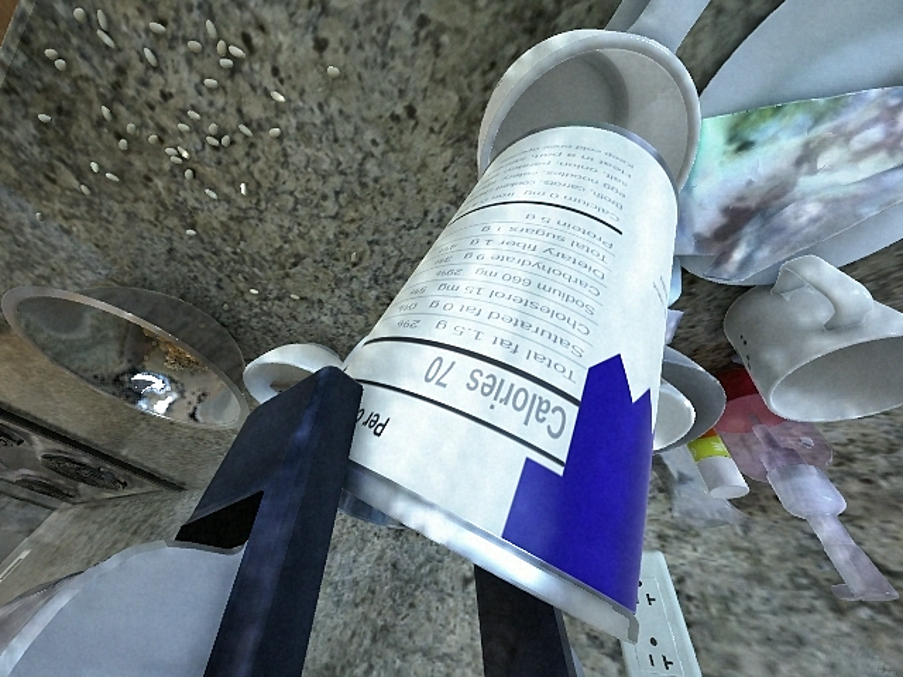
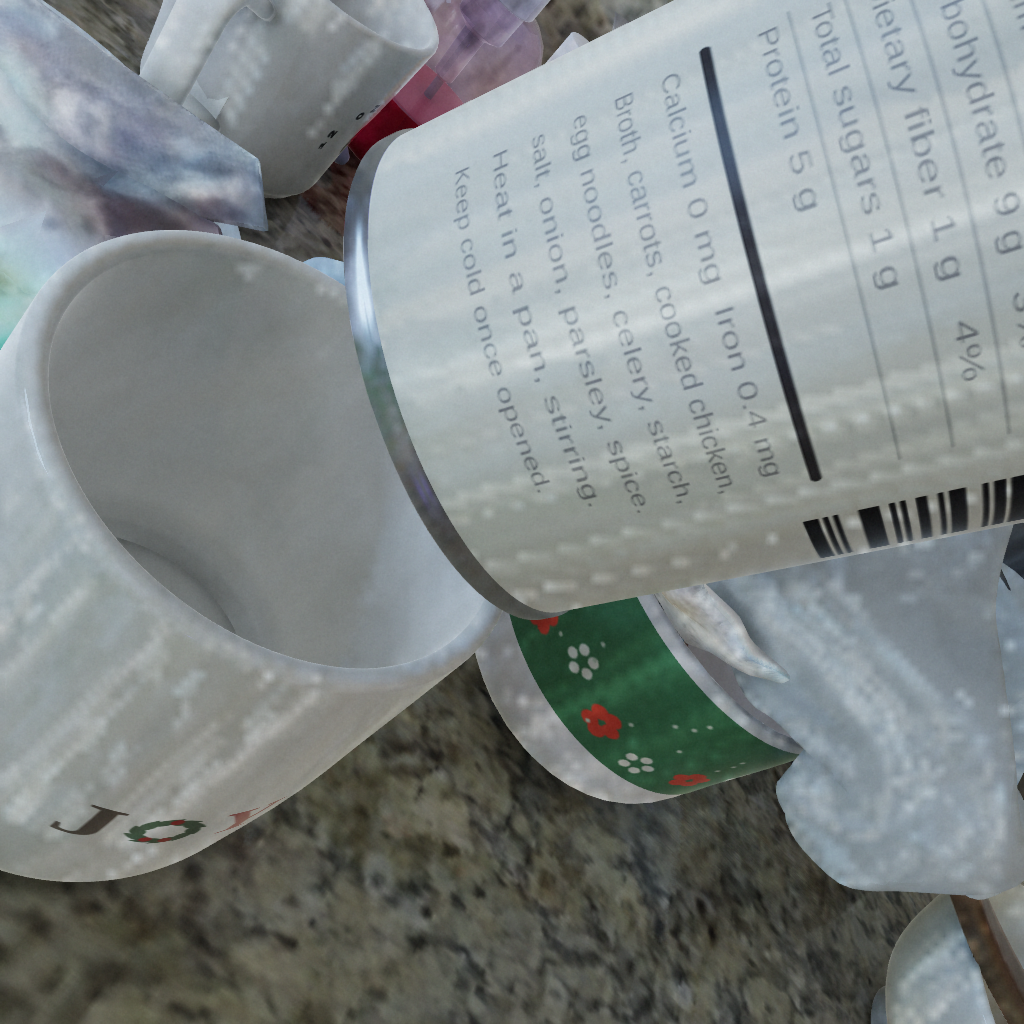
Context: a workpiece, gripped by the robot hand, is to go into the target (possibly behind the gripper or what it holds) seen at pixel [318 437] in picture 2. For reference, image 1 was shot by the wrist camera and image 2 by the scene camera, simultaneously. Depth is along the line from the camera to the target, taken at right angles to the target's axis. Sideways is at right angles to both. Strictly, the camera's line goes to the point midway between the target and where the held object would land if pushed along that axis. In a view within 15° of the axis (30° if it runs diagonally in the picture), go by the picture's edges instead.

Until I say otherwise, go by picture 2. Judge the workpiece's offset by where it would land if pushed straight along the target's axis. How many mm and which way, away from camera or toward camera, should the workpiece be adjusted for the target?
6.0 mm toward the camera.
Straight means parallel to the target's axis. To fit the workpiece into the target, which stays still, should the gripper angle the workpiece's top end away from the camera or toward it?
Angle the top end 4 degrees toward the camera.
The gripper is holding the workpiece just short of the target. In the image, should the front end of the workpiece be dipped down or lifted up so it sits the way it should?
down
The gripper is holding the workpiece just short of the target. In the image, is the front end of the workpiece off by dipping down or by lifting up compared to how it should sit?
up
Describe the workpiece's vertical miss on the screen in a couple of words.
Too far down
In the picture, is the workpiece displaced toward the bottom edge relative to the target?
Yes
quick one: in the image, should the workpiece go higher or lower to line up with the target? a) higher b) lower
a
